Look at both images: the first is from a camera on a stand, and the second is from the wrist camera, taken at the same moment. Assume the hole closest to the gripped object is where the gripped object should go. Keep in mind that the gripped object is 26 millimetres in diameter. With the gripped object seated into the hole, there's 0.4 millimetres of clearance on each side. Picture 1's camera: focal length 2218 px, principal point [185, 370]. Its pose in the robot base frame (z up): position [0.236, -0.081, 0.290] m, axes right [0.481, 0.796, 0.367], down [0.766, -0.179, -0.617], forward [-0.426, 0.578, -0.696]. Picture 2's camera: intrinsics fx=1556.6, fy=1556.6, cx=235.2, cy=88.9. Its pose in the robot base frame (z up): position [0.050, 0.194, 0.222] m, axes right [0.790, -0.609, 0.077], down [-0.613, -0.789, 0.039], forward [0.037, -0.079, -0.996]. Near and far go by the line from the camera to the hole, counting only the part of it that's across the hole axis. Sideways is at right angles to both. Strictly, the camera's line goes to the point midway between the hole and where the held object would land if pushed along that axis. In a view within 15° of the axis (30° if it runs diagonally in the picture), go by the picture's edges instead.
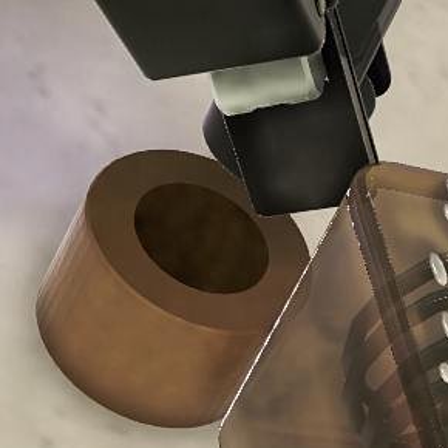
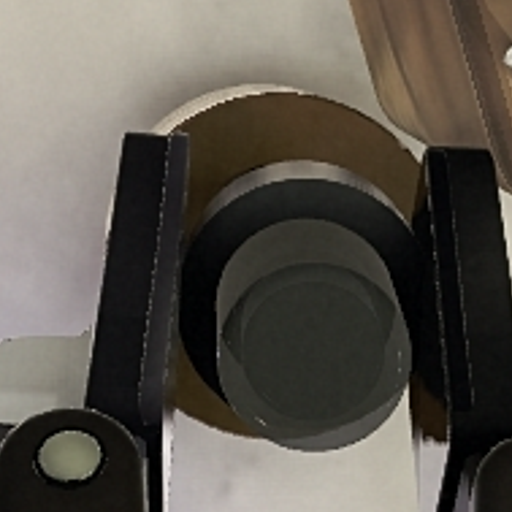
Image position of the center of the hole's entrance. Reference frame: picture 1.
[201, 237]
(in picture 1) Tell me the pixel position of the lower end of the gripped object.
[269, 150]
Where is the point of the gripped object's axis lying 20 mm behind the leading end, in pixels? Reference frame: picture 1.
[314, 60]
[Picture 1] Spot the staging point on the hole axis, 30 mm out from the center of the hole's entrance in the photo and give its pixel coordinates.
[267, 122]
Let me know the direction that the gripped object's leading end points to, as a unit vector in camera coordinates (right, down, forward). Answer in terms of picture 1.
[-0.35, 0.69, 0.63]
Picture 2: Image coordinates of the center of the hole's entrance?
[280, 267]
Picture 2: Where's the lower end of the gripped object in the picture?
[300, 274]
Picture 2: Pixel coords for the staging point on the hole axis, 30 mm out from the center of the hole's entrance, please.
[310, 310]
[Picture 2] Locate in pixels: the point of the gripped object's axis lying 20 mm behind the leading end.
[306, 311]
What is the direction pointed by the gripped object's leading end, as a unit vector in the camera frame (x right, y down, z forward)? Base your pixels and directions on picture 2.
[0.01, -0.06, 1.00]
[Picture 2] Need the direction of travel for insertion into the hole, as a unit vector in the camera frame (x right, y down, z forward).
[-0.08, -0.04, 1.00]
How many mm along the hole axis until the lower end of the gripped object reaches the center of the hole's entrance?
24 mm
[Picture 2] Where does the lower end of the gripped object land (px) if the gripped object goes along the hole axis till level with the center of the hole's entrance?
[277, 244]
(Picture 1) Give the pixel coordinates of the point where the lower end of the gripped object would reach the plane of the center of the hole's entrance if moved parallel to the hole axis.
[217, 241]
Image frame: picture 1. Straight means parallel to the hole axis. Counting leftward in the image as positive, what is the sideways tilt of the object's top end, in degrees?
3°
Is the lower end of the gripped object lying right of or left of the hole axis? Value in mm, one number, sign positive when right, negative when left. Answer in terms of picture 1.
3
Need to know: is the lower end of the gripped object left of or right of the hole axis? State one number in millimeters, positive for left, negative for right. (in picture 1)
-3
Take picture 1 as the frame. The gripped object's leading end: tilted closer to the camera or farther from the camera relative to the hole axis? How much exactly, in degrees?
5 deg closer
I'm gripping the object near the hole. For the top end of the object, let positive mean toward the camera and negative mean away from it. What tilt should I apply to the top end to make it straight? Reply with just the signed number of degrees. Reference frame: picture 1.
5
